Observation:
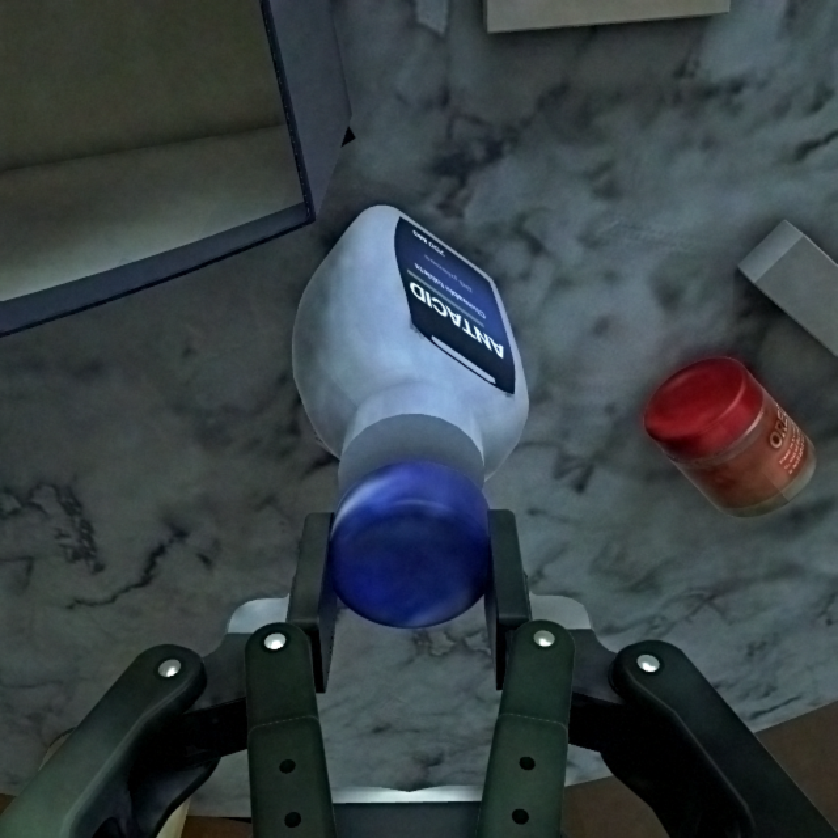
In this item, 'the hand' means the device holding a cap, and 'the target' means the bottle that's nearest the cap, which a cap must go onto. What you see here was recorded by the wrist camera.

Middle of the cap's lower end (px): (412, 526)
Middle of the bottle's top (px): (412, 478)
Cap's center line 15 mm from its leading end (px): (412, 567)
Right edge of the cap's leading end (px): (492, 525)
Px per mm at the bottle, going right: 4.1
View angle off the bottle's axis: 35°
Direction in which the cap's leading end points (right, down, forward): [-0.01, -0.52, 0.85]
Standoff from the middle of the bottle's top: 7 mm
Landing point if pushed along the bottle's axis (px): (412, 509)

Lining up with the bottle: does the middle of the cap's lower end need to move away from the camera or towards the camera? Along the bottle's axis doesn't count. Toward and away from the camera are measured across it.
Towards

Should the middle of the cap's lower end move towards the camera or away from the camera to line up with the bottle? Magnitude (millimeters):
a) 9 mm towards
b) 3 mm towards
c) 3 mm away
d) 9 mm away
a
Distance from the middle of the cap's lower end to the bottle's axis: 9 mm
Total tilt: 1°
